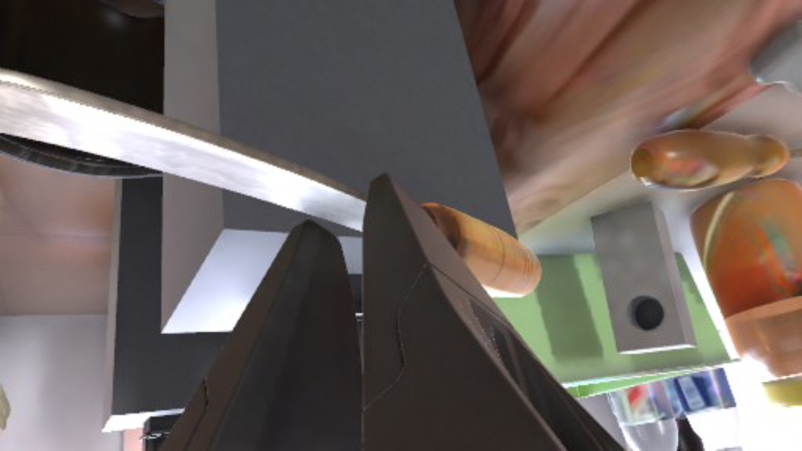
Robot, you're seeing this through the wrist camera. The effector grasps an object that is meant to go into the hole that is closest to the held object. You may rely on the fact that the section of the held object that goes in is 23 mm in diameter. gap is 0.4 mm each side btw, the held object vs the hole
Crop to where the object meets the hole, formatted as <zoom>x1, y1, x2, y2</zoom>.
<zoom>360, 71, 740, 451</zoom>
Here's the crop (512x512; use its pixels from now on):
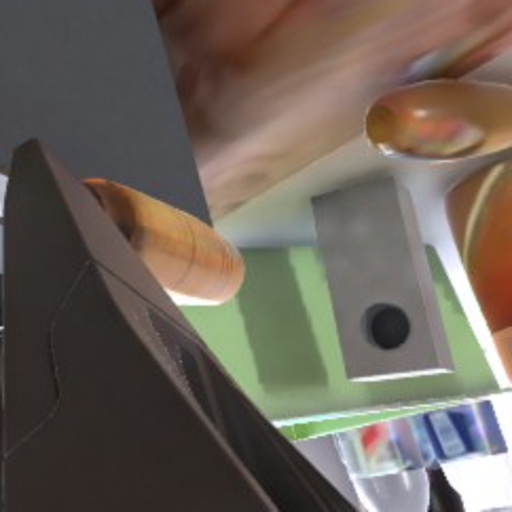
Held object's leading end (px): (209, 270)
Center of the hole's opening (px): (384, 326)
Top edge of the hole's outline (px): (381, 302)
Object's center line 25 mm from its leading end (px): (183, 261)
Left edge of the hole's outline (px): (359, 327)
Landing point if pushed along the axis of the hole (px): (383, 326)
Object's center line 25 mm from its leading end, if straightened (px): (168, 257)
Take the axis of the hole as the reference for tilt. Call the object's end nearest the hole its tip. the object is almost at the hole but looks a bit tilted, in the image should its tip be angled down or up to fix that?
its tip should be angled down.
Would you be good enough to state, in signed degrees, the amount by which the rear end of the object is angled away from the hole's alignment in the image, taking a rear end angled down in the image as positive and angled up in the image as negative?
+3.6°
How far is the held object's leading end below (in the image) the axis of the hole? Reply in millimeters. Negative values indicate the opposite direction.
0.3
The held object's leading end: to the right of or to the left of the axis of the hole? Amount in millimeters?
0.4 mm left
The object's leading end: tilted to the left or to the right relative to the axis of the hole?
Left
